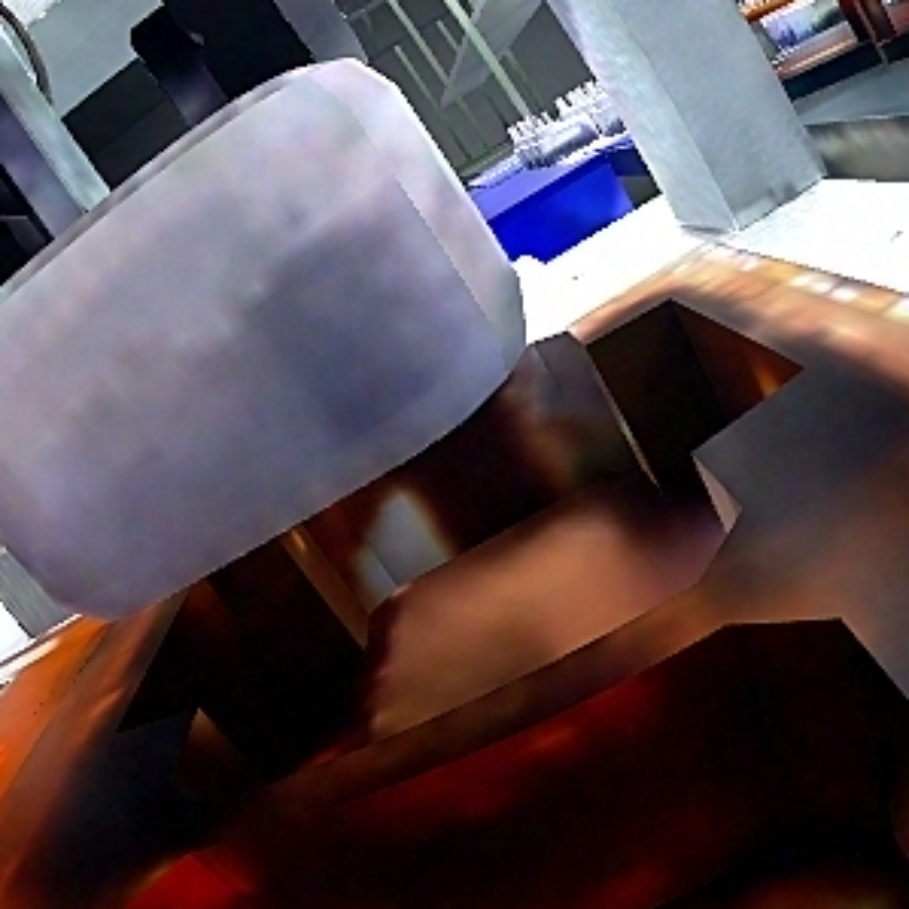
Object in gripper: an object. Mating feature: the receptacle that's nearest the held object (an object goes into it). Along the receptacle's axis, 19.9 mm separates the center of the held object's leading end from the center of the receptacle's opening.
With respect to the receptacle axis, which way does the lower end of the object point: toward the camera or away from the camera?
away
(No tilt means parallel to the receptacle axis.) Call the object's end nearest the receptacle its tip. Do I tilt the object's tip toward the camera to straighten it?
Yes.
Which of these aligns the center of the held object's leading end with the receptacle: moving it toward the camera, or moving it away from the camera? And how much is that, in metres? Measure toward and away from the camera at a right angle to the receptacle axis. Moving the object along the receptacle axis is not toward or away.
toward, 0.0023 m
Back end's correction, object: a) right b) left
a
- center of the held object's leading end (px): [316, 392]
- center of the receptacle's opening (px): [423, 503]
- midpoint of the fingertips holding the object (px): [163, 204]
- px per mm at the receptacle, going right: 7.6
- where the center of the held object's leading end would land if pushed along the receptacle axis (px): [398, 512]
